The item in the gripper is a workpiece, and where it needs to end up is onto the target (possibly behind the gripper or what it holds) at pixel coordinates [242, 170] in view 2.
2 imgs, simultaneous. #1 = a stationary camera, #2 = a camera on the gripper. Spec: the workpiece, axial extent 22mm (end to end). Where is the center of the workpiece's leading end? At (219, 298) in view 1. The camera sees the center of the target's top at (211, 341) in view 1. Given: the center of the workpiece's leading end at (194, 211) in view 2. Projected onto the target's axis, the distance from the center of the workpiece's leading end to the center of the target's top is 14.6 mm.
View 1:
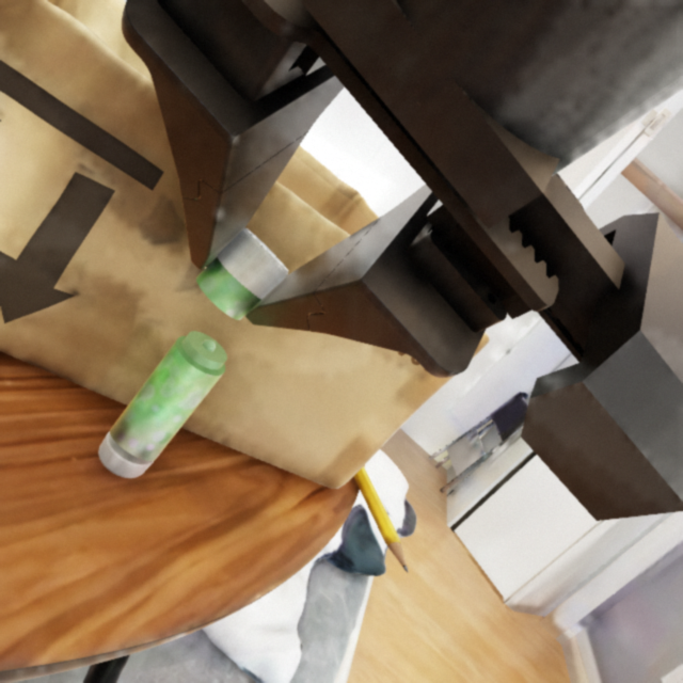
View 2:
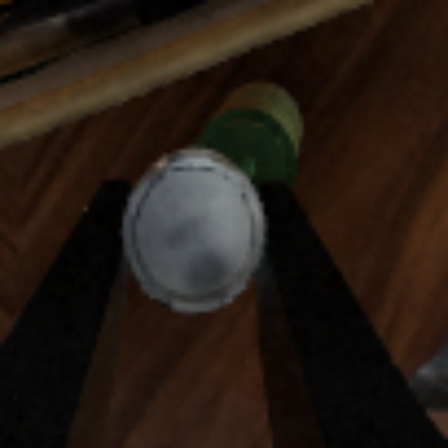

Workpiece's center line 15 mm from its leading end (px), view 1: (253, 265)
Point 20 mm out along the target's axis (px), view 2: (234, 202)
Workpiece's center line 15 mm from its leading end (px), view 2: (196, 228)
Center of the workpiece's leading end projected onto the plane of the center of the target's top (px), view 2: (204, 187)
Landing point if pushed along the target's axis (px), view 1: (192, 332)

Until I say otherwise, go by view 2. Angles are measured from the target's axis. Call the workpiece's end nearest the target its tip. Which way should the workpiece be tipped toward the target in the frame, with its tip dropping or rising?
rising

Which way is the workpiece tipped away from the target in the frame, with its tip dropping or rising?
dropping

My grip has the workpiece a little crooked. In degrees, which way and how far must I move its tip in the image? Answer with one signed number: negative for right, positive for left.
-7.0°

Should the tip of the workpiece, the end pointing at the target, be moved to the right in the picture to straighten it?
Yes

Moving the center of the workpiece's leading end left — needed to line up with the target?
No

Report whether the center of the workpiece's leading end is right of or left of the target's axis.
Left

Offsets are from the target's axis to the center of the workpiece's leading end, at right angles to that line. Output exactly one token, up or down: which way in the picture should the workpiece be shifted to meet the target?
up
